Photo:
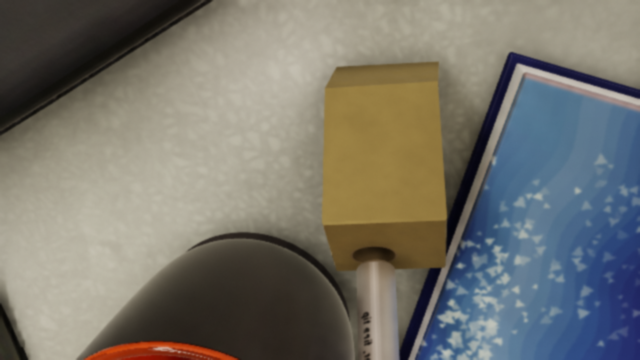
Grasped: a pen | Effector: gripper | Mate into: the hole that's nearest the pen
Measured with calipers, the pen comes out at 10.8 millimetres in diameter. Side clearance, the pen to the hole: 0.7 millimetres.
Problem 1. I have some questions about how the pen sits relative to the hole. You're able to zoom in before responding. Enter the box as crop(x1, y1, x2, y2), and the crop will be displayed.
crop(280, 170, 470, 360)
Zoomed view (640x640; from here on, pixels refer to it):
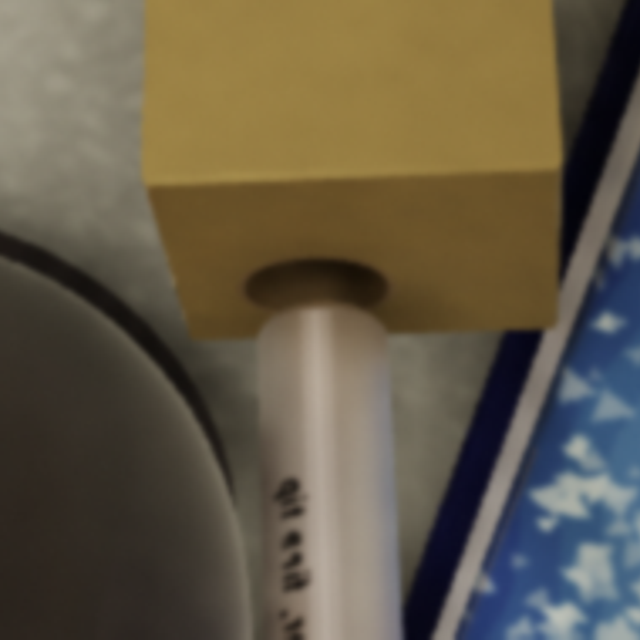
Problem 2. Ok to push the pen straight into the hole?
No. Tilt the pen's tail end 6.1 degrees farther from the camera, pivoting on its leading end. Then slide it straight in.
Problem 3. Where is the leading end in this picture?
[322, 327]
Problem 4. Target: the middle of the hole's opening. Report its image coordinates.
[316, 288]
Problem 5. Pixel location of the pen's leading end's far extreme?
[322, 357]
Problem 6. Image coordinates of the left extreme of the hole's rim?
[243, 288]
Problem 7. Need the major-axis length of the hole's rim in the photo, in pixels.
145
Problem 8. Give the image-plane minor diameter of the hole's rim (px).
58
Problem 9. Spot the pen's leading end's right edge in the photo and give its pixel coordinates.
[386, 325]
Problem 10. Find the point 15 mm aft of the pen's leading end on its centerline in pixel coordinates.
[328, 492]
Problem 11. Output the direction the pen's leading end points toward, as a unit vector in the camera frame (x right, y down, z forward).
[0.01, -0.82, 0.58]
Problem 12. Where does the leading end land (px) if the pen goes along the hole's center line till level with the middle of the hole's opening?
[321, 289]
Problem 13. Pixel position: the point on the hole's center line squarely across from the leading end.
[317, 326]
